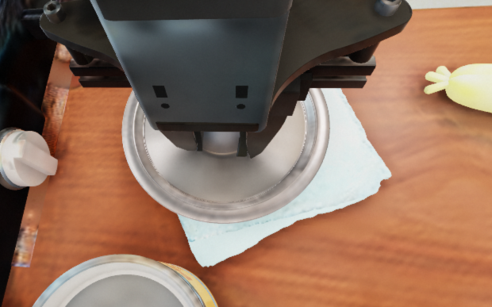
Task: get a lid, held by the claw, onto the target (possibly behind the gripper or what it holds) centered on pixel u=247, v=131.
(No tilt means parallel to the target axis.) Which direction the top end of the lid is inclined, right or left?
It is inclined to the right.
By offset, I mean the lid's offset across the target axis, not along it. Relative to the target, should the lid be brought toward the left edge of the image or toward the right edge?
It should be brought toward the right edge.
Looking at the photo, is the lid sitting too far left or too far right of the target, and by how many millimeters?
Too far left, 11.8 mm
